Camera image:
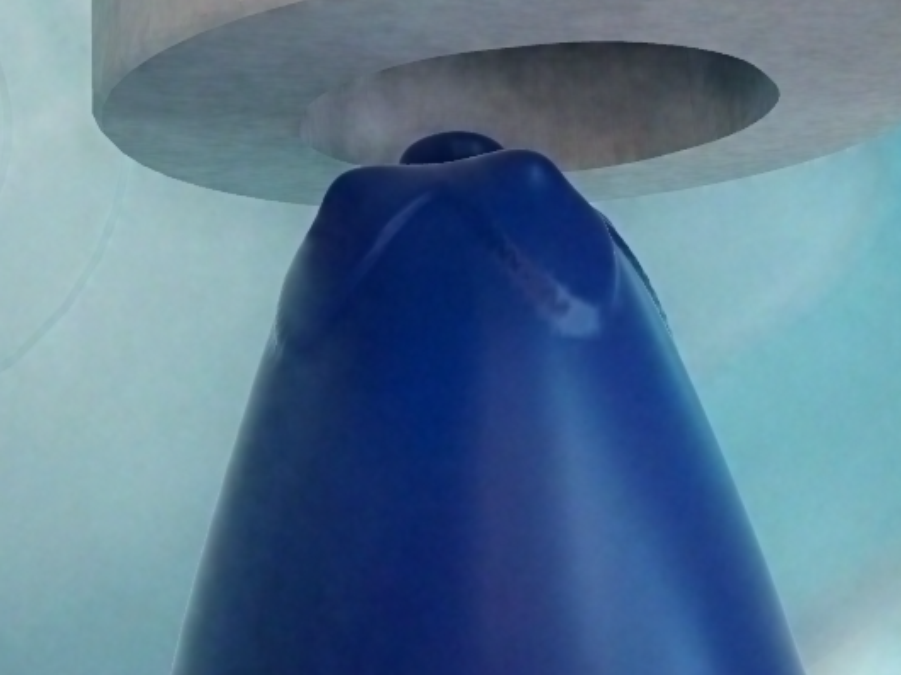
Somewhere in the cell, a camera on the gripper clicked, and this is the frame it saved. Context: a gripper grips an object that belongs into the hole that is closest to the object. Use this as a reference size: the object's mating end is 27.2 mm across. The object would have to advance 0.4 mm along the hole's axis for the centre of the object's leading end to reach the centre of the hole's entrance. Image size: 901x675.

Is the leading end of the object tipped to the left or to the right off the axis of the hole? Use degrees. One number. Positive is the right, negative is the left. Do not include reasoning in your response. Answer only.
0
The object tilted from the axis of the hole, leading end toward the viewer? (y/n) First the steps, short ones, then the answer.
If it were straight, the object would be seen about 75° from end-on
It's seen about 61° from end-on
Its tail end leans 75 - 61 = 14° toward the viewer, so its leading end points away from the viewer
=> no
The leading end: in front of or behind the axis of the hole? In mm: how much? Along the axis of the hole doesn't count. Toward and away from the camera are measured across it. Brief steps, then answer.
Leading end at (452, 146), hole at (539, 119)
Gap along the axis ≈ 0.4 mm
Pushed straight in, it lands at (452, 140)
Its miss has a component of 15.0 px away from the viewer
Scale that way ≈ 4.18 px/mm
Offset = 15.0 / 4.18 = 3.6 mm
=> behind, 3.6 mm
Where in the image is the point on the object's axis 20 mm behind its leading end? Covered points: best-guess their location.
(472, 450)
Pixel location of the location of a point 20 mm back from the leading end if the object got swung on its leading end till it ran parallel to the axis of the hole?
(473, 465)
